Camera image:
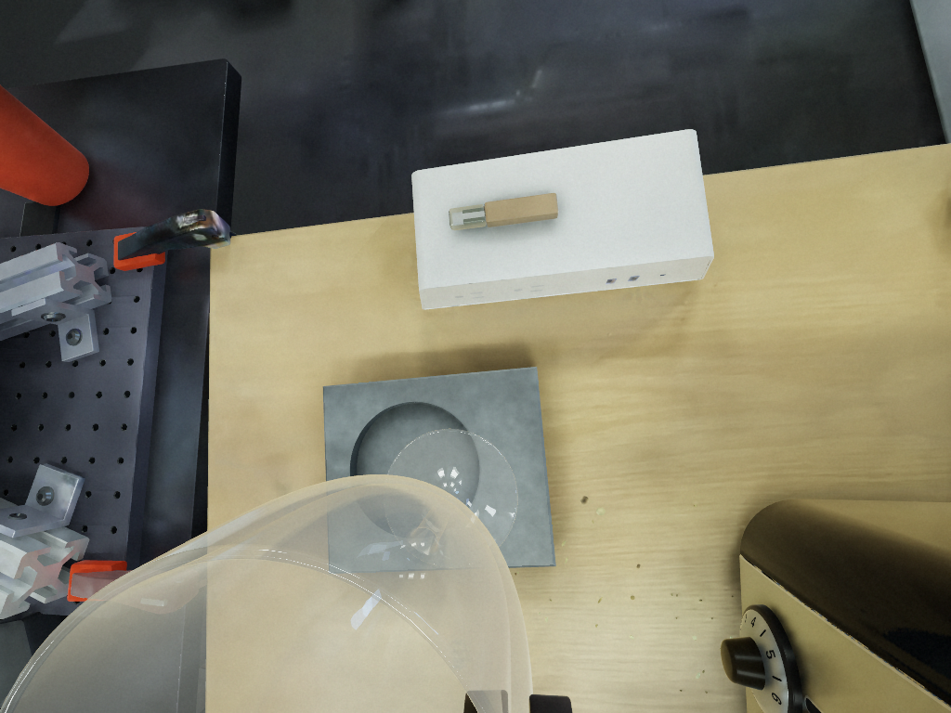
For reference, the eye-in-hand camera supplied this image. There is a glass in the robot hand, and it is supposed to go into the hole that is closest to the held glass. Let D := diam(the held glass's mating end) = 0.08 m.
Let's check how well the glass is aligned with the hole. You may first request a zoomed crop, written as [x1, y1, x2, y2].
[110, 203, 620, 713]
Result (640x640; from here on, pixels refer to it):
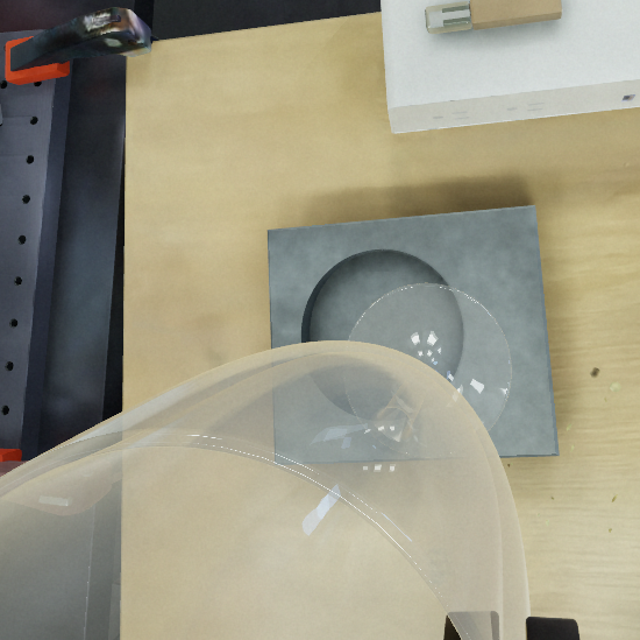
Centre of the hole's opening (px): (380,333)
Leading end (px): (426,368)
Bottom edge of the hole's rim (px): (379,421)
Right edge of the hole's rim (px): (463,335)
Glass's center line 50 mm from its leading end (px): (408,398)
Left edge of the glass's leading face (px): (343,367)
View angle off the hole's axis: 17.5 degrees
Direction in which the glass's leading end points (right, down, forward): [0.08, 0.09, 0.99]
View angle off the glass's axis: 14.8 degrees
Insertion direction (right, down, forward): [0.14, 0.12, 0.98]
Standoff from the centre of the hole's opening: 7 mm
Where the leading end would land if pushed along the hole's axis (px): (429,365)
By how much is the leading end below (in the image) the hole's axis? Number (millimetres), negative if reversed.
+15
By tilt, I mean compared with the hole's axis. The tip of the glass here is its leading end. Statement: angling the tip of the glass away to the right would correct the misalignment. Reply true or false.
true
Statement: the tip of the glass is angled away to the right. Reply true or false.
false
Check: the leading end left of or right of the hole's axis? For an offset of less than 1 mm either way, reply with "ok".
Right
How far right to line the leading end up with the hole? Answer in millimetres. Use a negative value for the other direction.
-25
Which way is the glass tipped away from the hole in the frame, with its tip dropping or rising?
rising
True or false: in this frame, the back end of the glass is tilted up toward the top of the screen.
False
